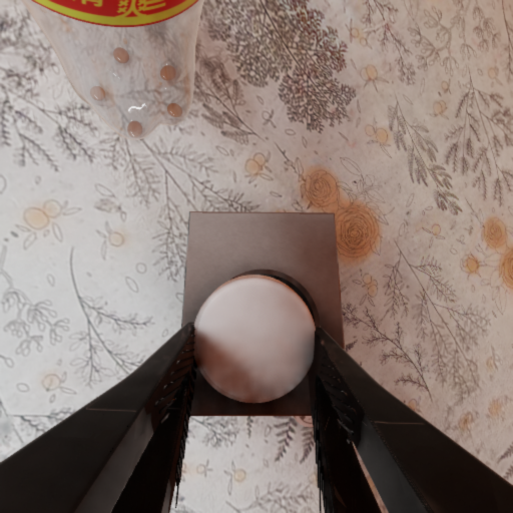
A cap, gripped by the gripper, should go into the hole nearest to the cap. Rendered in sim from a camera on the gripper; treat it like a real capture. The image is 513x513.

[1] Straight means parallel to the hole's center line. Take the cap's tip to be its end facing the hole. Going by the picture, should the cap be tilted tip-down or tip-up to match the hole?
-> tip-down

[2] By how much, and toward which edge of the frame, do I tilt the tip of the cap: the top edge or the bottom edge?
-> 12.9° toward the bottom edge

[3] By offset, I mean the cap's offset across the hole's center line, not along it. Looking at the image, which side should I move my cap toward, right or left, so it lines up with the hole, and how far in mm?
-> Right, 3.4 mm

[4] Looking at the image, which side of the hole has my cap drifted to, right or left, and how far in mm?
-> Left, 3.4 mm

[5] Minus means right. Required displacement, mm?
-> -3.4 mm

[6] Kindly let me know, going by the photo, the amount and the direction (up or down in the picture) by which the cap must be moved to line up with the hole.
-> Up, 2.3 mm

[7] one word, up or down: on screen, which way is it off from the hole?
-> down
